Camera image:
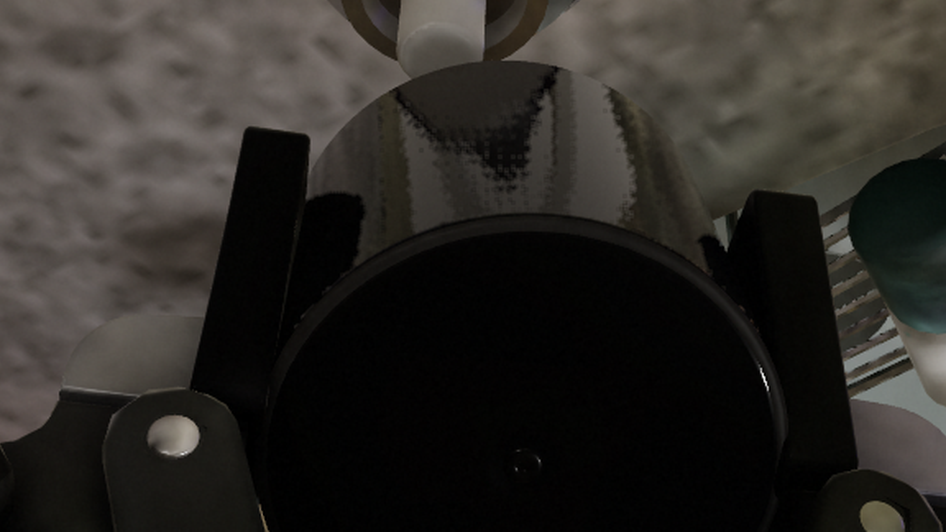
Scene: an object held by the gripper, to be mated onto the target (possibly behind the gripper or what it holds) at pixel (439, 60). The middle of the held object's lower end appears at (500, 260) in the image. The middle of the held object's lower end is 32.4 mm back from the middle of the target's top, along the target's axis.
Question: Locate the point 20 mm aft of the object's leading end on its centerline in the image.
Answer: (508, 334)

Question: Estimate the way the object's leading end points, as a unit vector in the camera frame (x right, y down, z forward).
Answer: [-0.04, -0.36, 0.93]

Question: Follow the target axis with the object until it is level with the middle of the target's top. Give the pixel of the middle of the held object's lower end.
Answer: (505, 82)

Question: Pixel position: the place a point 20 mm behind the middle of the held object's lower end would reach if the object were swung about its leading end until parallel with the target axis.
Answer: (496, 394)

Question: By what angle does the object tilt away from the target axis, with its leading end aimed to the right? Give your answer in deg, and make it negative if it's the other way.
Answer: -2

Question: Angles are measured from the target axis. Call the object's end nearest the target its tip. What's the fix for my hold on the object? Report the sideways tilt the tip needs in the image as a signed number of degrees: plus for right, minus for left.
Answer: 2°

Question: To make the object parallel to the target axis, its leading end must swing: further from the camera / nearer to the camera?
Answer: nearer

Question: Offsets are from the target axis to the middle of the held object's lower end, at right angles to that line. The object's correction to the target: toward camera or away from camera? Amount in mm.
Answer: Toward camera, 3 mm.

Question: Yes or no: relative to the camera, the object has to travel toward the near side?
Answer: Yes
